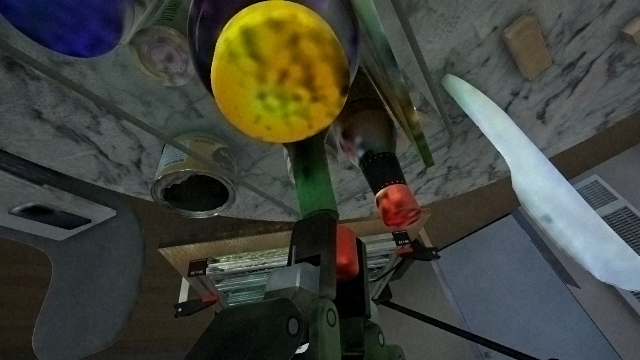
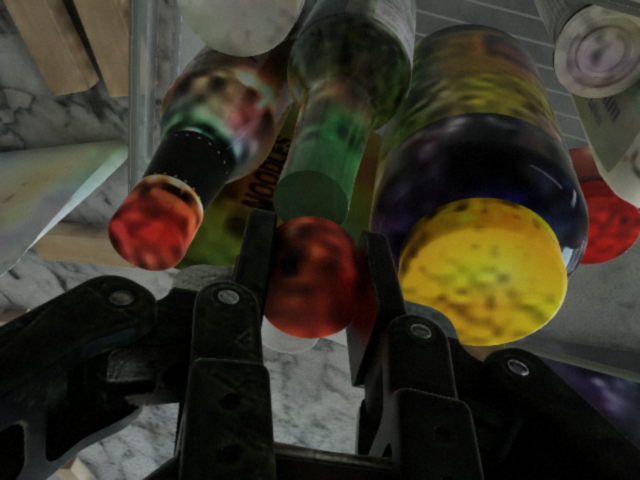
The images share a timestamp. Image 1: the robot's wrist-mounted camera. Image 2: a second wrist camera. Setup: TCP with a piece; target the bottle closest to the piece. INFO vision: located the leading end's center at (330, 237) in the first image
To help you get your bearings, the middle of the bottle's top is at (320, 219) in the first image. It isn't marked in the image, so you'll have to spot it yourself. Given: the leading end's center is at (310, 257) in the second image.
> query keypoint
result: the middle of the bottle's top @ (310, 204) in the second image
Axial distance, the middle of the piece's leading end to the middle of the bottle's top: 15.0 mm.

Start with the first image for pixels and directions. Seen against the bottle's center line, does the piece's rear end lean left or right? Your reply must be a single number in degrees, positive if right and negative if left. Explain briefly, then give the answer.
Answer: Leading end at (330, 237)
10 mm back along its center line: (331, 256)
If it were straight, that would be at (334, 256)
The difference has a component of 3.4 px left
At about 2.11 px/mm, that's 3.4 / 2.11 = 1.6 mm
Its rear end leans asin(1.6 / 10) = 9° that way, so its leading end points right
Final answer: -9
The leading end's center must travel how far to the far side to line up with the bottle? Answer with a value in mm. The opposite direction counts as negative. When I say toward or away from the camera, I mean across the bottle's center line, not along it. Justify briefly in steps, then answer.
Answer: The first image: leading end at (330, 237), bottle at (320, 219)
The second image: leading end at (310, 257), bottle at (310, 204)
Let g be the gap along the axis, d the offset away from the first image's camera, and s the offset to the right in the first image
s ≈ 3.1 mm
In the first image it looks 9.7 mm out along the axis: 0.85 g + 0.52 d - 0.01 s = 9.7
In the second image it looks 3.8 mm across the axis (right is positive): -0.89 d - 0.46 s = 3.8
Solving: g = 15.0 mm, d = -5.9 mm
Final answer: 5.9
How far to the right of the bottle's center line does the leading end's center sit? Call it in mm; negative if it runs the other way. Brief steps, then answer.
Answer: Leading end at (330, 237), bottle at (320, 219)
Gap along the axis ≈ 15.0 mm
Pushed straight on, it lands at (325, 212)
Its miss has a component of 5.7 px right
Scale that way ≈ 1.84 px/mm
Offset = 5.7 / 1.84 = 3.1 mm
Final answer: 3.1
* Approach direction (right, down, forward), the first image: [-0.17, -0.75, 0.64]
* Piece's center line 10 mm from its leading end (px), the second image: (310, 279)
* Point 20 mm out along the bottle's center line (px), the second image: (297, 249)
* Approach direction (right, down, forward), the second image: [0.15, -0.60, 0.78]
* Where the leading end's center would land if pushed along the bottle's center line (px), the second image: (319, 223)
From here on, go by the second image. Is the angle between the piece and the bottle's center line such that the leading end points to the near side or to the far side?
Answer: Far side
